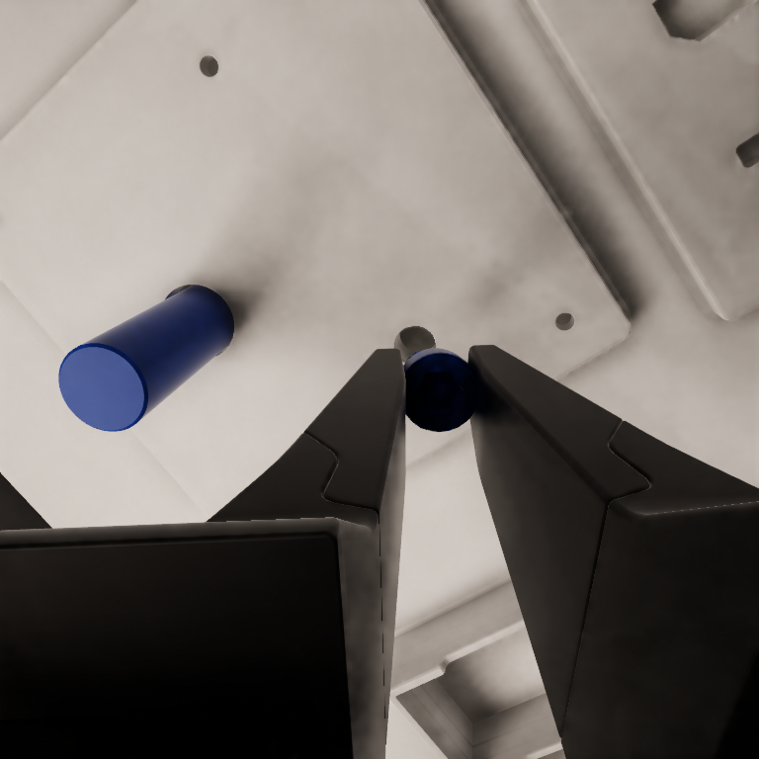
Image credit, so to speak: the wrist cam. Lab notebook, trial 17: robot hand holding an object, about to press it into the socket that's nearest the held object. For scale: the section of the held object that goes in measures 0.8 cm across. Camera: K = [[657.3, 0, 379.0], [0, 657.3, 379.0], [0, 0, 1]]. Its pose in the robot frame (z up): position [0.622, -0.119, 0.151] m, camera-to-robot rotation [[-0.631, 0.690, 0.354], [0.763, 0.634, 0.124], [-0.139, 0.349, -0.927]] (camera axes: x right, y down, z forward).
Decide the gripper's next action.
Tilt the object's back end 6.0° left and 14.6° away from the camera, pivoting on its leading end. Shift the object 3.0 mm left. Then slide it straight in.
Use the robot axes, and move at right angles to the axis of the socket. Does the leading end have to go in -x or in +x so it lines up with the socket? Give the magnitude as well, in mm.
+x, 1.6 mm
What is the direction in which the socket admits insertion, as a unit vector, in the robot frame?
[0.00, 0.00, -1.00]
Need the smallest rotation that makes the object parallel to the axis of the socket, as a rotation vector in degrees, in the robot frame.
[-1, 16, 0]
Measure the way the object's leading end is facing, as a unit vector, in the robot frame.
[0.27, 0.02, -0.96]
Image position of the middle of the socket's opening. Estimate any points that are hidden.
(415, 346)
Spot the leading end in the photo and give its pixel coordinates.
(423, 370)
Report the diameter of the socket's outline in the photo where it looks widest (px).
41 px
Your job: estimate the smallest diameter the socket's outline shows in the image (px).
39 px
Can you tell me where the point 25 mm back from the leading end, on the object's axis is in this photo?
(437, 389)
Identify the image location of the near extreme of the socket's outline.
(420, 326)
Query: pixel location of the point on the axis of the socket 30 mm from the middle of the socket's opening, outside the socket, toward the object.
(400, 397)
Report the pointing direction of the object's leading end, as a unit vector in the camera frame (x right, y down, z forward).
[-0.02, -0.14, 0.99]
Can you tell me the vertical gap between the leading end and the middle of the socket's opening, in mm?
14.5 mm
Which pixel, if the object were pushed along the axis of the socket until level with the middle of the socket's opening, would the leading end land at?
(429, 348)
